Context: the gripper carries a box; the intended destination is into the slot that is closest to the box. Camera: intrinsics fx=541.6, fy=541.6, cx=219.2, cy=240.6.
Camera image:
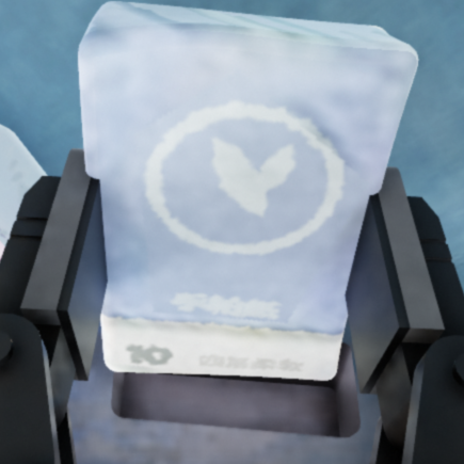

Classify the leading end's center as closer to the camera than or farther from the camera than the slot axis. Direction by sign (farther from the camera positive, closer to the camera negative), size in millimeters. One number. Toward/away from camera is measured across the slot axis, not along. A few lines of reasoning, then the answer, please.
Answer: Leading end at (217, 346), slot at (233, 377)
Gap along the axis ≈ 6.8 mm
Pushed straight in, it lands at (216, 363)
Its miss has a component of 12.3 px farther from the camera
Scale that way ≈ 3.36 px/mm
Offset = 12.3 / 3.36 = 3.7 mm
Final answer: 3.7
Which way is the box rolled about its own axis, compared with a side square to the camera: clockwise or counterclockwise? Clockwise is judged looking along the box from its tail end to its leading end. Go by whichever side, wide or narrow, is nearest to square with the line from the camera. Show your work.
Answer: Across its leading end, its midline runs from (107, 341) to (326, 352)
Square to the camera, that would run from (108, 337) to (327, 356)
So it's rolled about 3° counterclockwise
Final answer: counterclockwise
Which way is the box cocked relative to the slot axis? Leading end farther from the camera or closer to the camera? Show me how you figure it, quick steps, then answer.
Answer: Leading end at (217, 346)
50 mm back along its center line: (233, 161)
If it were straight, that would be at (231, 176)
The difference has a component of 16.6 px farther from the camera
At about 2.98 px/mm, that's 16.6 / 2.98 = 5.6 mm
Its tail end leans asin(5.6 / 50) = 6° that way, so its leading end points closer to the camera
Final answer: closer
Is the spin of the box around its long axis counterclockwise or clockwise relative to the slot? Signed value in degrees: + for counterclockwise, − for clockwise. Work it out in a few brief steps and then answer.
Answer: Across its leading end, its midline runs from (107, 341) to (326, 352)
Matched to the slot, that would run from (108, 338) to (327, 355)
So it's rolled about 2° counterclockwise
Final answer: 2
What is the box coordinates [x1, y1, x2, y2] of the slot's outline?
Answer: [111, 326, 360, 437]
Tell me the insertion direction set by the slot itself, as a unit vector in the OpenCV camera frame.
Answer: [-0.05, 0.75, 0.66]
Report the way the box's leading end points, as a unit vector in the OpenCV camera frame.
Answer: [-0.06, 0.82, 0.57]
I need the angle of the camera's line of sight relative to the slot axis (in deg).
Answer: 35°
